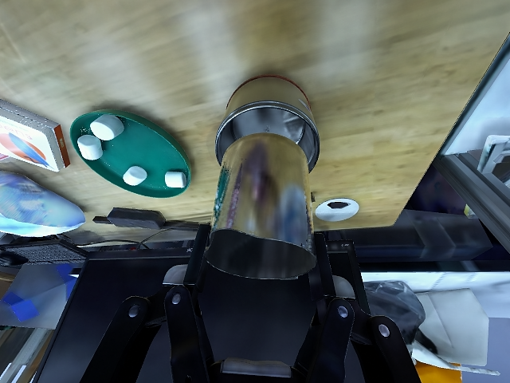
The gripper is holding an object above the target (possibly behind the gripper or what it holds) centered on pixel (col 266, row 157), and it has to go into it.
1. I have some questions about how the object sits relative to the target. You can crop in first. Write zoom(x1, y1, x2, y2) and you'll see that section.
zoom(90, 0, 380, 290)
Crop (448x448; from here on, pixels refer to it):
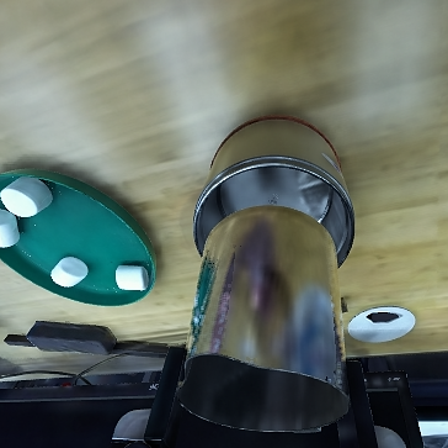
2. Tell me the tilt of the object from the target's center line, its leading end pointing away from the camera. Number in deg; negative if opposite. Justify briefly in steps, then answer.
Leading end at (268, 263)
50 mm back along its center line: (265, 333)
If it were straight, that would be at (265, 333)
The difference has a component of 0.7 px toward the camera
At about 1.11 px/mm, that's 0.7 / 1.11 = 0.6 mm
Its tail end leans asin(0.6 / 50) = 1° that way, so its leading end points away from the camera
=> 1
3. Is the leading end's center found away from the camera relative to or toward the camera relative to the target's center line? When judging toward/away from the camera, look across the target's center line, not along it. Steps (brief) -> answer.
Leading end at (268, 263), target at (272, 243)
Gap along the axis ≈ 32.8 mm
Pushed straight in, it lands at (270, 230)
Its miss has a component of 12.7 px toward the camera
Scale that way ≈ 1.16 px/mm
Offset = 12.7 / 1.16 = 10.9 mm
=> Toward
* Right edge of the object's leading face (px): (334, 266)
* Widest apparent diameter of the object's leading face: 132 px
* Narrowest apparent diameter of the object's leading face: 100 px
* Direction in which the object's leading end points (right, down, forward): [0.07, -0.75, 0.65]
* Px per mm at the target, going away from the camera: 1.1
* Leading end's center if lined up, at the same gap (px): (270, 276)
